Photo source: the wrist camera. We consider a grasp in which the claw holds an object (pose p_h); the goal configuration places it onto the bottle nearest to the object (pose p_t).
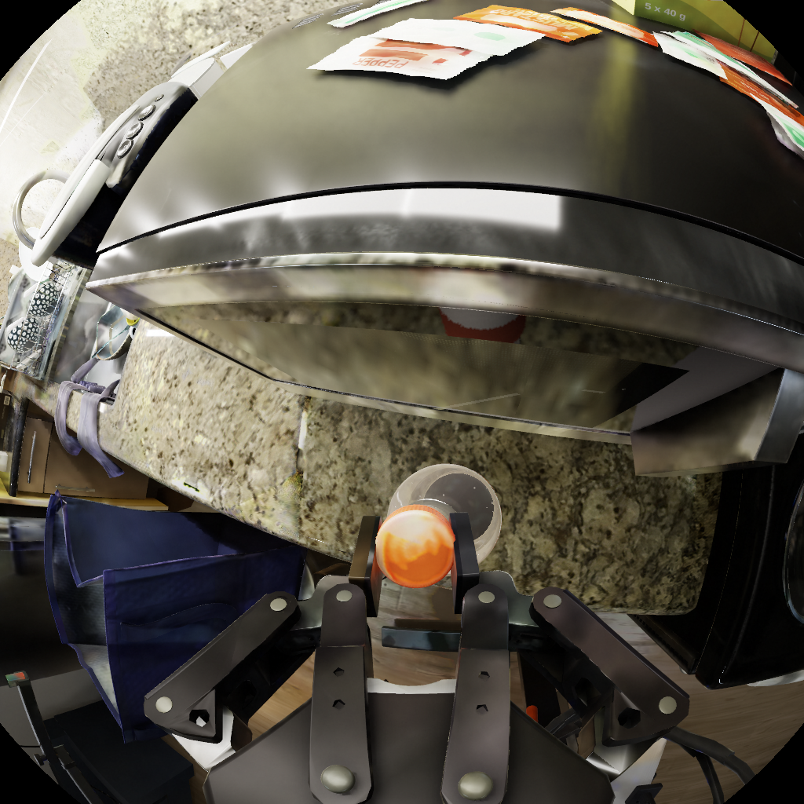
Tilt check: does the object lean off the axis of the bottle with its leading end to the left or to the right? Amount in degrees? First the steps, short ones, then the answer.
Leading end at (416, 541)
10 mm back along its center line: (415, 546)
If it were straight, that would be at (410, 545)
The difference has a component of 5.3 px to the right
At about 2.71 px/mm, that's 5.3 / 2.71 = 2.0 mm
Its back end leans asin(2.0 / 10) = 12° that way, so its leading end points to the left
So: 12° left
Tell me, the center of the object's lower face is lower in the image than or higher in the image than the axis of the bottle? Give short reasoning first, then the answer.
Leading end at (416, 541), bottle at (428, 533)
Gap along the axis ≈ 27.7 mm
Pushed straight on, it lands at (428, 531)
Its miss has a component of 1.7 px toward the top of the picture
Scale that way ≈ 2.09 px/mm
Offset = 1.7 / 2.09 = 0.8 mm
So: higher
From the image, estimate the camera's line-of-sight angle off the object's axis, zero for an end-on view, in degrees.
11
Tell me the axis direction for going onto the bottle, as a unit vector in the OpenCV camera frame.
[0.24, 0.22, 0.95]
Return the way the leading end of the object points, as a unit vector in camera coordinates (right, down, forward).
[0.05, 0.20, 0.98]
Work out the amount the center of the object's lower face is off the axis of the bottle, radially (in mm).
0.8
